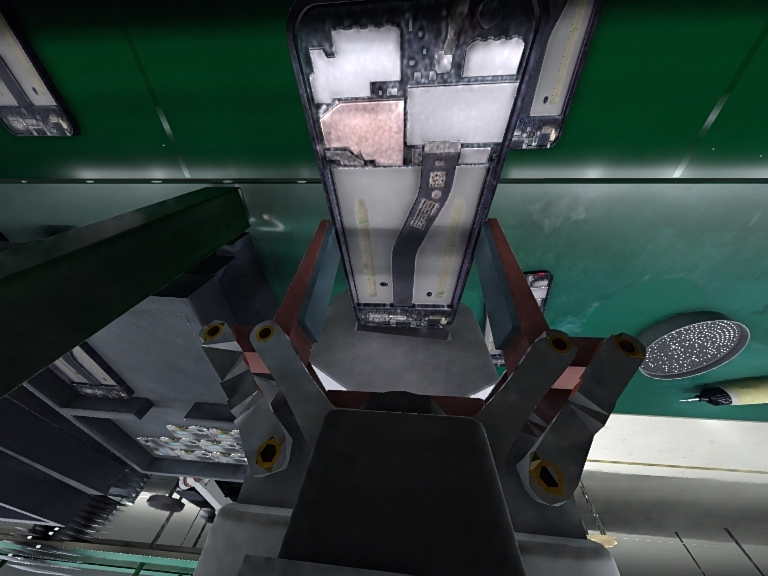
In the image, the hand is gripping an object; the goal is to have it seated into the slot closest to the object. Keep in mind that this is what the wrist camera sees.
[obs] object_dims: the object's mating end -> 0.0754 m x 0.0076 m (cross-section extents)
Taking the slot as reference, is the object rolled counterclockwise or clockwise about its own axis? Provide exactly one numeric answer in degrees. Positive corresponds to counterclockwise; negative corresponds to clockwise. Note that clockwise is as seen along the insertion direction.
1
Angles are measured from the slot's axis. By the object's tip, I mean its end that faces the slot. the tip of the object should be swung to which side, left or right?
left
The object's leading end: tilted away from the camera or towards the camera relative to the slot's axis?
Away
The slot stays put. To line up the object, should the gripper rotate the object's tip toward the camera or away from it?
Rotate the tip 16° toward the camera.
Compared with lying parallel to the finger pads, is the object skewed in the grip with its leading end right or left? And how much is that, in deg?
1° left
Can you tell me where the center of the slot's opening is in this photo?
[403, 330]
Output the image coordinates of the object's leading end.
[403, 323]
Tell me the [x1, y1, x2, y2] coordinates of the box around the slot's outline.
[354, 321, 452, 340]
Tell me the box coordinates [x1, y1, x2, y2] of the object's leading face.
[363, 318, 445, 328]
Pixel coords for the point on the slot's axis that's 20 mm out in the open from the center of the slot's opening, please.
[406, 312]
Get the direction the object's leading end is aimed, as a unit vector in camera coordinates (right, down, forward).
[0.05, 0.65, 0.76]
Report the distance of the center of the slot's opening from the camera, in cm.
20.1 cm
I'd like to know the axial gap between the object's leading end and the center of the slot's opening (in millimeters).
8
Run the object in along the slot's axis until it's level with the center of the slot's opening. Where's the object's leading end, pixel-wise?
[402, 330]
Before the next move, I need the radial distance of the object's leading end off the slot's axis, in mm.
0
